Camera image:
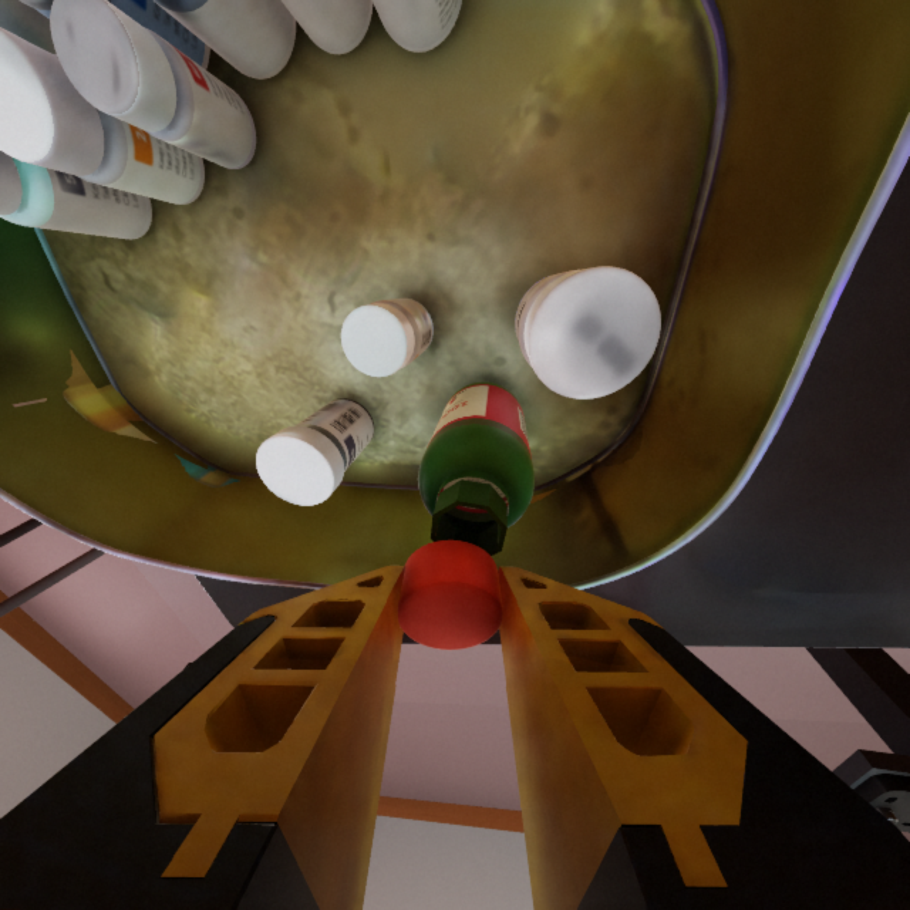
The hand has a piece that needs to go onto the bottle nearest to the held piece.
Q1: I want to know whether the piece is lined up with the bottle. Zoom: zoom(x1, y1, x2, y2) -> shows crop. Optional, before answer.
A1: zoom(380, 440, 580, 640)
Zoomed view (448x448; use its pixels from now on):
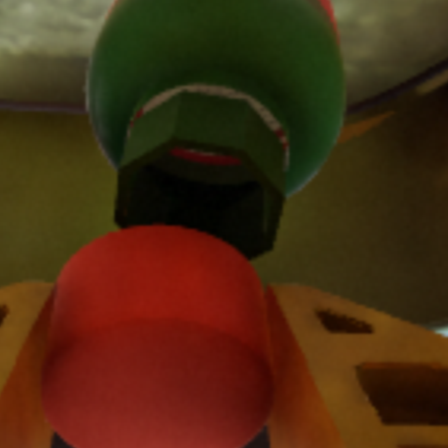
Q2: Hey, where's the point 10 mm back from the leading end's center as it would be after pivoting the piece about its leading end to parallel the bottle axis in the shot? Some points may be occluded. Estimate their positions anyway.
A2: [147, 366]
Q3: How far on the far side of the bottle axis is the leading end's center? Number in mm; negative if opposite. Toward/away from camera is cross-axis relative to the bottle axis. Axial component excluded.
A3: 13.9
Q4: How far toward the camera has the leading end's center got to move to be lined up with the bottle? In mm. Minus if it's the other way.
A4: 13.9
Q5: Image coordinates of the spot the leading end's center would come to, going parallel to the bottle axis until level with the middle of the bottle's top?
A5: [161, 285]
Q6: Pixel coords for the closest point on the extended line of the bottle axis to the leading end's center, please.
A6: [193, 224]
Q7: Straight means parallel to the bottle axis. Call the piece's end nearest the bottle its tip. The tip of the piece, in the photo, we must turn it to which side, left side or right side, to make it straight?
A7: right
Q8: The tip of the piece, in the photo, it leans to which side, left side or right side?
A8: left
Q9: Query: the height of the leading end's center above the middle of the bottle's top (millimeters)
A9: 2.6 mm
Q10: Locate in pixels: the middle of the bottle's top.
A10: [195, 210]
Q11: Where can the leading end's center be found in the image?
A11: [158, 300]
